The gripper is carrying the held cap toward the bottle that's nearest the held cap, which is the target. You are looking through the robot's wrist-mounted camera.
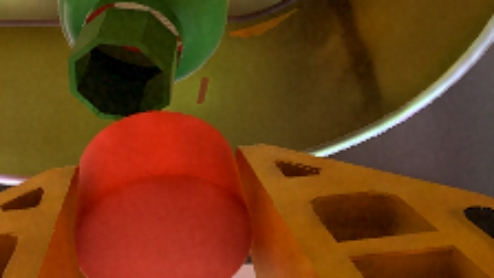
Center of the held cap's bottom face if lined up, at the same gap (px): (98, 146)
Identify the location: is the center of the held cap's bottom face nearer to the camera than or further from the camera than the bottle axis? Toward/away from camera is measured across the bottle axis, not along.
Further
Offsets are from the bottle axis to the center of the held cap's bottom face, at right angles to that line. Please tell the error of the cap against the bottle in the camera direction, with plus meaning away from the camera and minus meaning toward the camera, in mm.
+2.9 mm
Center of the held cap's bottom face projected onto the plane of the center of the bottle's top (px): (168, 106)
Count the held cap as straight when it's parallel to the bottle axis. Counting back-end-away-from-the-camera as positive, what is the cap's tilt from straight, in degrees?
-8 degrees
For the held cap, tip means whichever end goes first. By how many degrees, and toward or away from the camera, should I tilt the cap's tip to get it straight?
8 degrees, toward the camera.
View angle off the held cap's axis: 44 degrees
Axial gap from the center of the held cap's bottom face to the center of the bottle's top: 16.7 mm
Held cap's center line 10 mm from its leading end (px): (161, 221)
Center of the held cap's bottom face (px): (157, 173)
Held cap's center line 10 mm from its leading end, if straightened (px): (148, 224)
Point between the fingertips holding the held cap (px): (160, 182)
